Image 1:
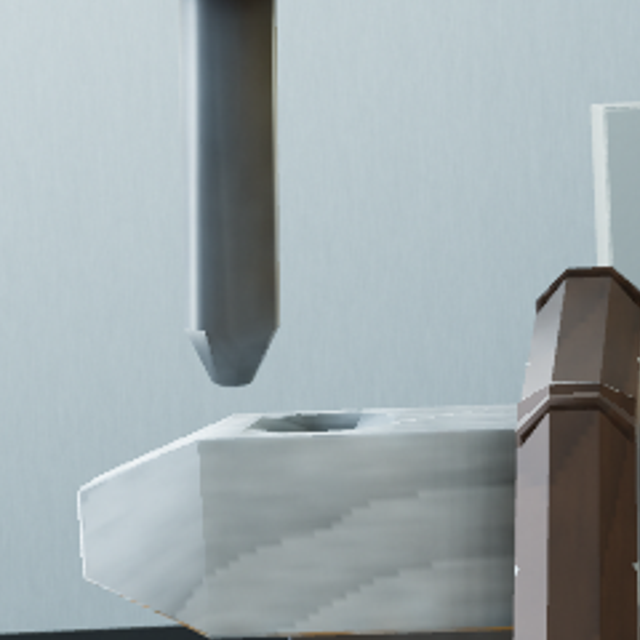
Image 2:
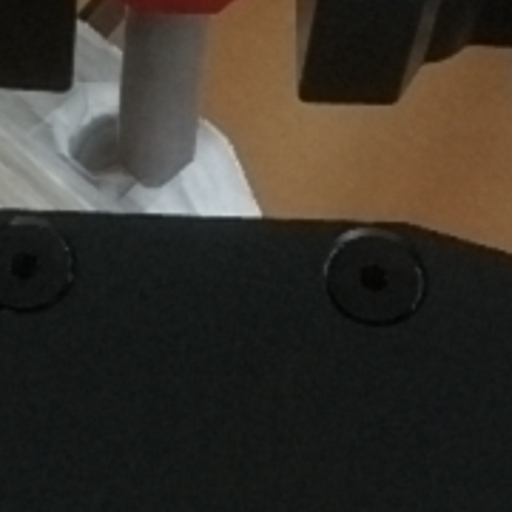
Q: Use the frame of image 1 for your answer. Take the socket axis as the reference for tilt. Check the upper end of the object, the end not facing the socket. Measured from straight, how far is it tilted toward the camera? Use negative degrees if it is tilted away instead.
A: 4°
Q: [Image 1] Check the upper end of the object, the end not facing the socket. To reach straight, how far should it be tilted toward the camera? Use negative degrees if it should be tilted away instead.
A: -4°
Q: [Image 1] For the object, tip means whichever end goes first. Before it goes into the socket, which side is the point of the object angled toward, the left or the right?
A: It's angled toward the left.
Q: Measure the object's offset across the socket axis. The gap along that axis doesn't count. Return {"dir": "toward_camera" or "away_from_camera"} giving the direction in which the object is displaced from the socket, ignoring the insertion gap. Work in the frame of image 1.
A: {"dir": "away_from_camera"}
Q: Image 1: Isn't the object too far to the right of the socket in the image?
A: No
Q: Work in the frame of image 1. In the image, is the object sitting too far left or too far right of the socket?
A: Left
